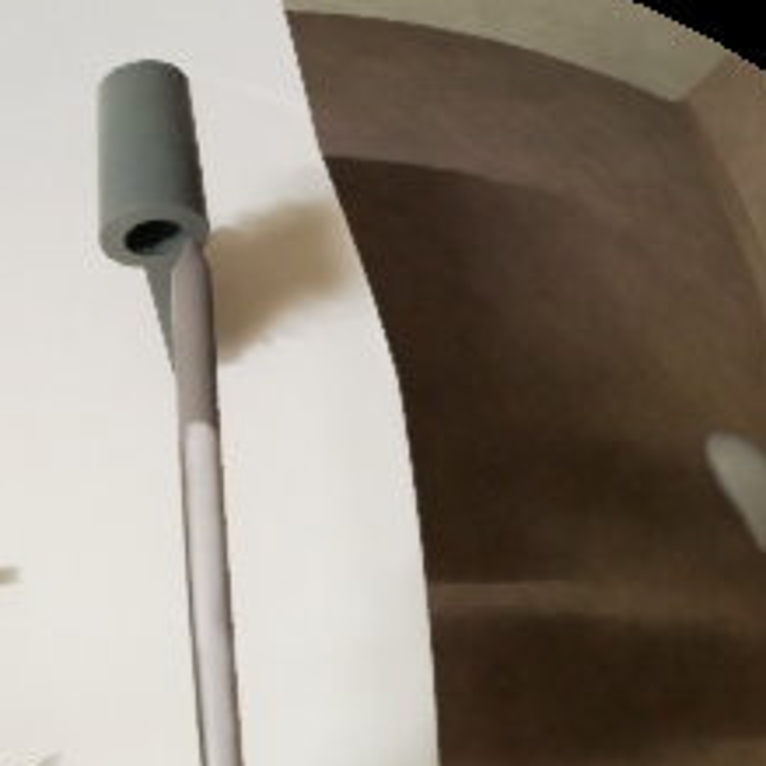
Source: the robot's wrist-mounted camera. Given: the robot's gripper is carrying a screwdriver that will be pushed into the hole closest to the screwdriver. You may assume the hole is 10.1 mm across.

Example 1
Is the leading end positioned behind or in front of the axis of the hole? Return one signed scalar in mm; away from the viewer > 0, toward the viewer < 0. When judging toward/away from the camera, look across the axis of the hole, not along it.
1.8

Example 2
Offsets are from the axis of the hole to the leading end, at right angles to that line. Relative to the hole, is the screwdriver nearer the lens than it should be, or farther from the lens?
Farther

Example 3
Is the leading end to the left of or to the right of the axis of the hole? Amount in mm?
5.8 mm right

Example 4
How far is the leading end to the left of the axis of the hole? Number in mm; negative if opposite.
-5.8

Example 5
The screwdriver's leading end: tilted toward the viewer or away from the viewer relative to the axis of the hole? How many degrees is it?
0°

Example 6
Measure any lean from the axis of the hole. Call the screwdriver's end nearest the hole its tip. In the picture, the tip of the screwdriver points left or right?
right

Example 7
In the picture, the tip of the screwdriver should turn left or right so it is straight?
left
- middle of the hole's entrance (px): [154, 238]
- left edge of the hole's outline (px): [123, 243]
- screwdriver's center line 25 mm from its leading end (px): [195, 352]
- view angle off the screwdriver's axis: 49°
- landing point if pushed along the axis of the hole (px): [191, 240]
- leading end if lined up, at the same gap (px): [154, 238]
